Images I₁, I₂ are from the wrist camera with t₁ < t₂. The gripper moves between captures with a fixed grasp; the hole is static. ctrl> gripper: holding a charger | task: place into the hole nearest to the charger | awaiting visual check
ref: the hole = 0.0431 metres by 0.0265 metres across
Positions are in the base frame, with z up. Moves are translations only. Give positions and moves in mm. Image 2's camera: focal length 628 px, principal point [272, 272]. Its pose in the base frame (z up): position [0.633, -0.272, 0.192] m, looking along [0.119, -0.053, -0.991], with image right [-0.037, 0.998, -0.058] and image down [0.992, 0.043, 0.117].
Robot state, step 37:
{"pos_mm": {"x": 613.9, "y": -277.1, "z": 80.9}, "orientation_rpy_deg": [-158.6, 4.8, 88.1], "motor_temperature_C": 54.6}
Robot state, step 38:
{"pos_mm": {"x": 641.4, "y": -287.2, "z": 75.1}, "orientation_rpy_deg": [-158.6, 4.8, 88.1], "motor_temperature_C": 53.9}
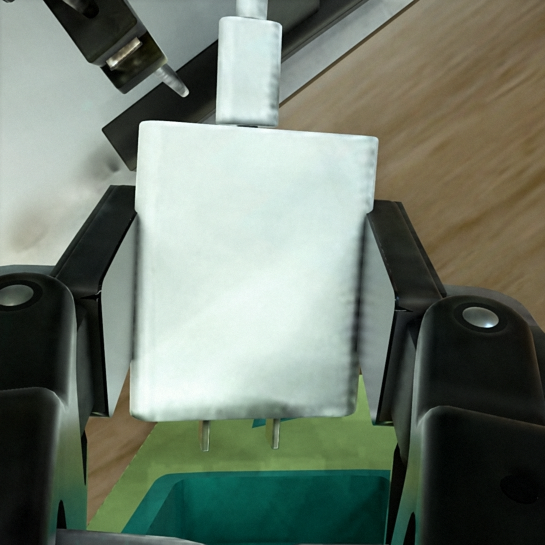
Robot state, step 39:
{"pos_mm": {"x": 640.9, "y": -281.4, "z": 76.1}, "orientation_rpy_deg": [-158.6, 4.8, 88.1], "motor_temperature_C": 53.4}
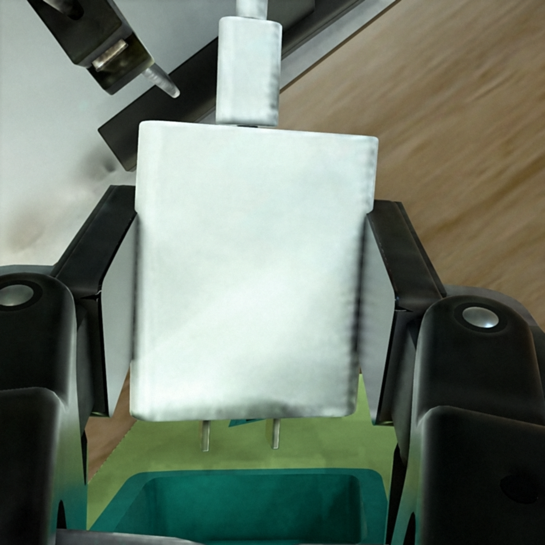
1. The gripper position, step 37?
{"x": 613.9, "y": -277.1, "z": 80.9}

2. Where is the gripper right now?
{"x": 640.9, "y": -281.4, "z": 76.1}

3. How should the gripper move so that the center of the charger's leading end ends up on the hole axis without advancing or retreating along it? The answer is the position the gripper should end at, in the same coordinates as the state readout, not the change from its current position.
{"x": 640.8, "y": -280.5, "z": 78.7}
